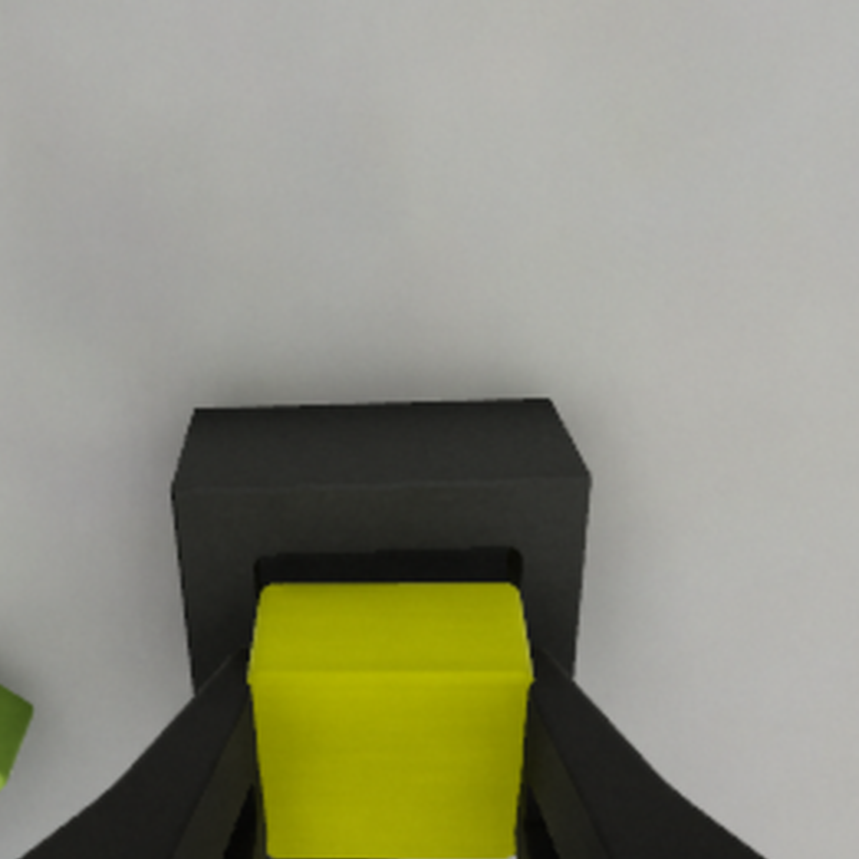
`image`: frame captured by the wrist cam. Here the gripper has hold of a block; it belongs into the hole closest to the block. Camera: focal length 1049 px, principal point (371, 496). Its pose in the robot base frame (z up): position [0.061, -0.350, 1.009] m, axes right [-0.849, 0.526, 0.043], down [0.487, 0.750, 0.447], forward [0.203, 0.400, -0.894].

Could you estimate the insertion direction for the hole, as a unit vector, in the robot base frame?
[0.00, 0.00, -1.00]
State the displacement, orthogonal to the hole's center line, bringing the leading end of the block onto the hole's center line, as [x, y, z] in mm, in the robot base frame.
[0.0, 0.1, 0.0]
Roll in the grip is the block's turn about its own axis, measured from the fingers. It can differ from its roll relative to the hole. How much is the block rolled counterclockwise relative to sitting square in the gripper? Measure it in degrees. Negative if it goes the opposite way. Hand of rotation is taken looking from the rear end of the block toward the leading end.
0
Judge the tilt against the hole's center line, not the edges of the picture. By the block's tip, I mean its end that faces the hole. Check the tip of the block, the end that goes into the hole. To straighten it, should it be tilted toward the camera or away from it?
Away from it
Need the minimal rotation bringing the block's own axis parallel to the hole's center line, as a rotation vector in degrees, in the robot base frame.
[5, -7, 0]
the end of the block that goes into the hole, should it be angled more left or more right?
left
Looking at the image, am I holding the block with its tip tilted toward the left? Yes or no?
No
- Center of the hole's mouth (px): (389, 663)
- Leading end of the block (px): (390, 675)
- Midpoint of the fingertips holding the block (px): (390, 688)
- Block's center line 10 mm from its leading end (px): (390, 741)
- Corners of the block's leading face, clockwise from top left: (259, 580), (520, 579), (505, 759), (276, 760)
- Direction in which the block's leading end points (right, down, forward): [0.01, -0.56, 0.83]
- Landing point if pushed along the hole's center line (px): (388, 662)
